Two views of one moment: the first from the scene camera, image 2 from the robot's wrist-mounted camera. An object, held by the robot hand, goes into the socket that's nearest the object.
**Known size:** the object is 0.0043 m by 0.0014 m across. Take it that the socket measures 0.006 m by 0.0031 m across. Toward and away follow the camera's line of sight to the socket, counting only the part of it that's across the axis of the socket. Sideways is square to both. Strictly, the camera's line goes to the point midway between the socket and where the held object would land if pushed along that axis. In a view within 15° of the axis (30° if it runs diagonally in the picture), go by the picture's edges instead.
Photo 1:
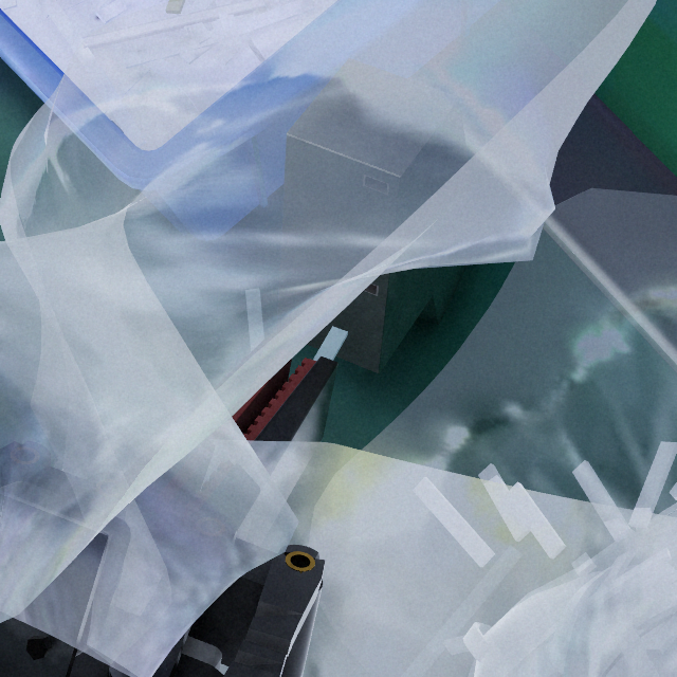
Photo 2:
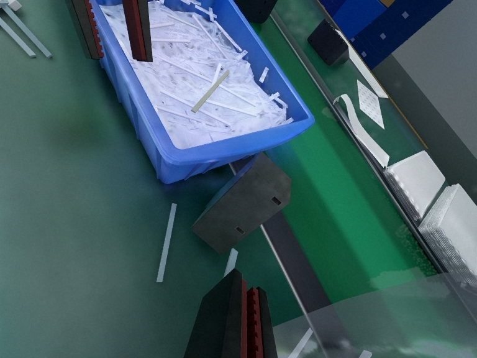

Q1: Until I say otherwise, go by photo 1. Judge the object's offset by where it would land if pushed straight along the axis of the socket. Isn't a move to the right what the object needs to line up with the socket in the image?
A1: No
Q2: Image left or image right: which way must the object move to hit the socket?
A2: Image left
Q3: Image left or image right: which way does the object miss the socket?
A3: Image right
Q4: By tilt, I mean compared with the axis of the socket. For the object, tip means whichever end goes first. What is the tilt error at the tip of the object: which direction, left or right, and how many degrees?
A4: Left, 4.1°
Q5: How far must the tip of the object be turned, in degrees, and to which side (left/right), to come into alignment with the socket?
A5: 4.1 degrees, right
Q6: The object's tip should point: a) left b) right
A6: b
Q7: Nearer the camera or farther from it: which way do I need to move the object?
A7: Farther from it.
